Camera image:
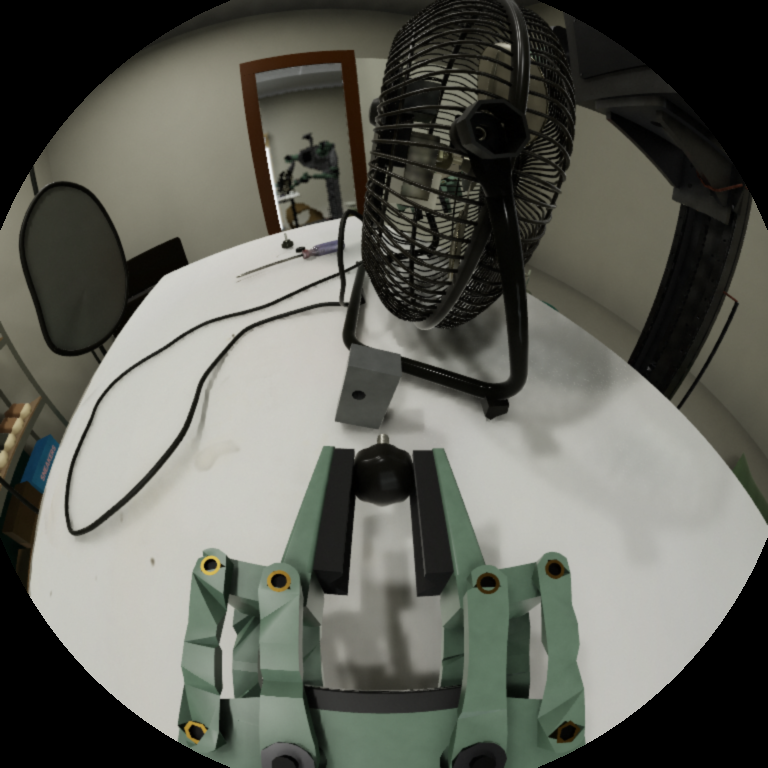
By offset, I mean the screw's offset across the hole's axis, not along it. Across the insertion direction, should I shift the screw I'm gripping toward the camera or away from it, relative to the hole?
I should shift it away from the camera.
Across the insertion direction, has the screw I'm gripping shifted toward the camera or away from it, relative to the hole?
It has shifted toward the camera.
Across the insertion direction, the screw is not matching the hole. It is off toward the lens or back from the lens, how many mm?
Toward the lens, 3.4 mm.
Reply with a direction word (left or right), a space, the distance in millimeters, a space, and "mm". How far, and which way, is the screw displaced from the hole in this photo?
right 13.8 mm
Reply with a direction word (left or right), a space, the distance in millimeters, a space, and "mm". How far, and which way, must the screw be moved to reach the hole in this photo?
left 13.8 mm
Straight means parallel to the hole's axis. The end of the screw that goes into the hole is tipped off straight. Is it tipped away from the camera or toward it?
away
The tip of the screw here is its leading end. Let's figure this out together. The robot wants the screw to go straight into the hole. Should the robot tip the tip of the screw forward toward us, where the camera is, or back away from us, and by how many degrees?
Forward toward us, 22 degrees.
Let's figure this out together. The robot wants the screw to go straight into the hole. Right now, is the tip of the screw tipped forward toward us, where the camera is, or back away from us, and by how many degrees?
Back away from us, 22 degrees.
